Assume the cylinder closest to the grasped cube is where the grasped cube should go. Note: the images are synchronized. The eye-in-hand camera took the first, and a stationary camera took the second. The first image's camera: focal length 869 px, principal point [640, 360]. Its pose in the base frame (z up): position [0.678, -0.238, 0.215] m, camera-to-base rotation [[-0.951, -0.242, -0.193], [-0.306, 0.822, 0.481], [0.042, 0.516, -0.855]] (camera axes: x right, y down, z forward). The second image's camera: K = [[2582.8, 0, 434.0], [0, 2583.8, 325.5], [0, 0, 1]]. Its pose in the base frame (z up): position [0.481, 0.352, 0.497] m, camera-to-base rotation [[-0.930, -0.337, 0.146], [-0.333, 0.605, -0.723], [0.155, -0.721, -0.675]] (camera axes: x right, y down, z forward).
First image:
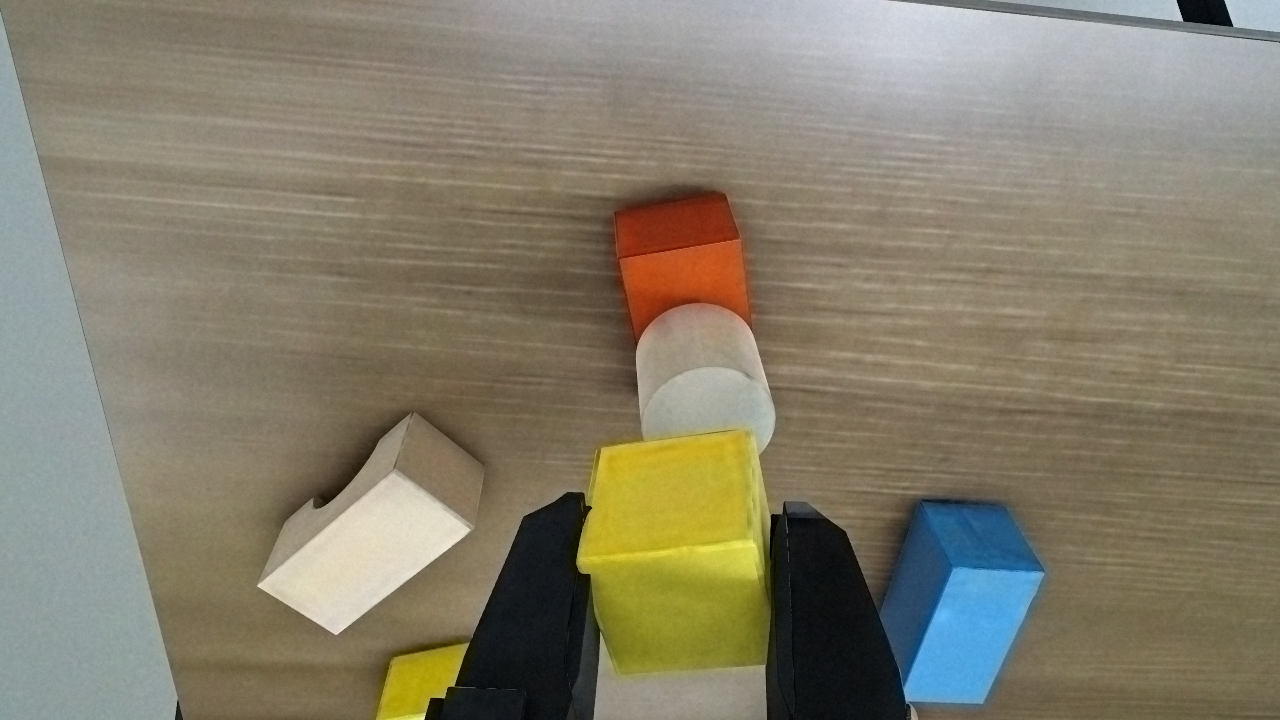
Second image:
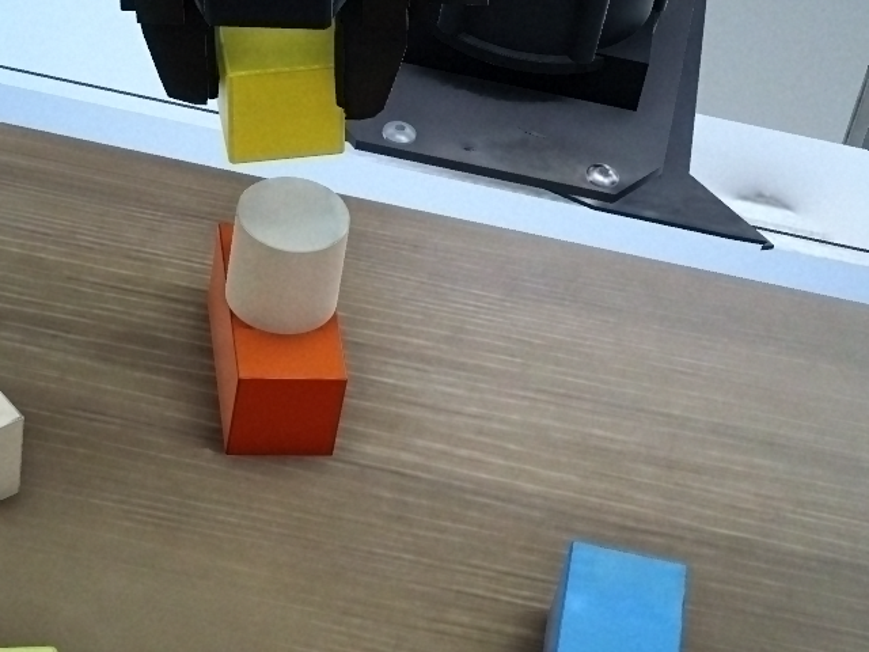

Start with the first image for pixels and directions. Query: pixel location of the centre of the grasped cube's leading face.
[687, 495]

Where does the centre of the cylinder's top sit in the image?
[709, 425]

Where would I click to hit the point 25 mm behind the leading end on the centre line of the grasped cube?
[683, 595]

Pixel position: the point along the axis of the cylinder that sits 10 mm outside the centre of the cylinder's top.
[714, 452]

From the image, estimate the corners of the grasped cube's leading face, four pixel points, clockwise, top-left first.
[594, 445], [752, 424], [775, 541], [630, 557]

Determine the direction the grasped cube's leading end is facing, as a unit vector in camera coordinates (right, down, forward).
[0.08, -0.54, 0.84]

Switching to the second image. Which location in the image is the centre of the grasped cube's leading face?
[279, 122]

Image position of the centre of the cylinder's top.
[294, 212]

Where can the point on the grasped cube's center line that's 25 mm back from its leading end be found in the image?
[278, 45]

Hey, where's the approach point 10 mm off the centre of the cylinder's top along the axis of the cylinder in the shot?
[298, 183]

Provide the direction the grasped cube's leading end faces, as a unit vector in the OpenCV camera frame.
[-0.04, 0.71, 0.70]

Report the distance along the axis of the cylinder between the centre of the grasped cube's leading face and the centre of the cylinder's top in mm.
26.7 mm

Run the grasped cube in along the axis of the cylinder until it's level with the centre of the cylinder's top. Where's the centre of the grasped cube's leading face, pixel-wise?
[267, 202]

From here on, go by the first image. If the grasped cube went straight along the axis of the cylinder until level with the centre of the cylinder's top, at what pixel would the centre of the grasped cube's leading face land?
[676, 415]

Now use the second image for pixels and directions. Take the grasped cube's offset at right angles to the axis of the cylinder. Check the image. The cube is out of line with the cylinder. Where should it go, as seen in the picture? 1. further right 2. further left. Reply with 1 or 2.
1

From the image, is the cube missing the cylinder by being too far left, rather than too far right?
Yes

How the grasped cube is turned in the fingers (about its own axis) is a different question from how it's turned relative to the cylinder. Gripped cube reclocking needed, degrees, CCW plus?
-11°

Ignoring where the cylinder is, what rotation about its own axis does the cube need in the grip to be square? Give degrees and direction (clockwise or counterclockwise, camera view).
11° clockwise

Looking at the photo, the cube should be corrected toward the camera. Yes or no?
Yes

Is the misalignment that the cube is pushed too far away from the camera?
Yes

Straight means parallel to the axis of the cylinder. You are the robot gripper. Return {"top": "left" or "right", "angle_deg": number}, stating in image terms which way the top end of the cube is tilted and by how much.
{"top": "left", "angle_deg": 7}

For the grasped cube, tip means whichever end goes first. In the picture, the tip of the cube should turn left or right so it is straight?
left

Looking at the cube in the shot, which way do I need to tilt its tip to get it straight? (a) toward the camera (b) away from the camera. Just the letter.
a

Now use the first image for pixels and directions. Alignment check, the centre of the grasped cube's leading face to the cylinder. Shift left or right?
right

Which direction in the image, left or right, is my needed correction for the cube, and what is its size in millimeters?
Right, 6.6 mm

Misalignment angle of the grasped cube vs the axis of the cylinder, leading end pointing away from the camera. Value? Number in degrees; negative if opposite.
-1
